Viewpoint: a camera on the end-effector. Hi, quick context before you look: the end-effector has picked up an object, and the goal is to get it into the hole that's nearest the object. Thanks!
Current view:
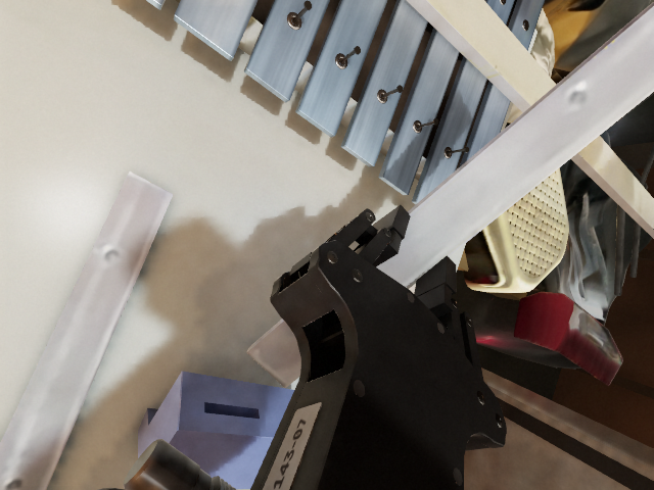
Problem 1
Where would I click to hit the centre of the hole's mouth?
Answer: (233, 410)
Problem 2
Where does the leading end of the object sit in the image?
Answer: (266, 369)
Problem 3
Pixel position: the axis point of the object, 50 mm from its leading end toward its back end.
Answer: (330, 316)
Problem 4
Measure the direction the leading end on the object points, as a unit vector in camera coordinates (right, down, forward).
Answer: [-0.72, 0.65, 0.25]
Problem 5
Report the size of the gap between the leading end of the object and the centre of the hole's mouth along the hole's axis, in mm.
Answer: 26 mm
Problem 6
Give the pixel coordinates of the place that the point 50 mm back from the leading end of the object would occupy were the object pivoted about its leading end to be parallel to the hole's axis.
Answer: (313, 303)
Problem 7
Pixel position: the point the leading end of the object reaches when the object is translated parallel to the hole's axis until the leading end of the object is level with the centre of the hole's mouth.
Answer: (245, 398)
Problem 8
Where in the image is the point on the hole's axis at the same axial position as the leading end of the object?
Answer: (255, 379)
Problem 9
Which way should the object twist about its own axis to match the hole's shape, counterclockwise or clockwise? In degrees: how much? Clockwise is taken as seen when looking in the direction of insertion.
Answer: Counterclockwise, 23 deg
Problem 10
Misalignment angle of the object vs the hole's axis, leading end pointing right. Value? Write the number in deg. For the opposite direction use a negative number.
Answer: -13
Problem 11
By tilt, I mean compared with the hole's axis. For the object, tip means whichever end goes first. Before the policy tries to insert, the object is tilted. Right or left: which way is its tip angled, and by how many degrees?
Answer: Left, 13 degrees
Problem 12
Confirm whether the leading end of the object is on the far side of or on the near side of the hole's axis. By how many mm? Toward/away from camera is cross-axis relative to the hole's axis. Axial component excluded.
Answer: Far side, 12 mm
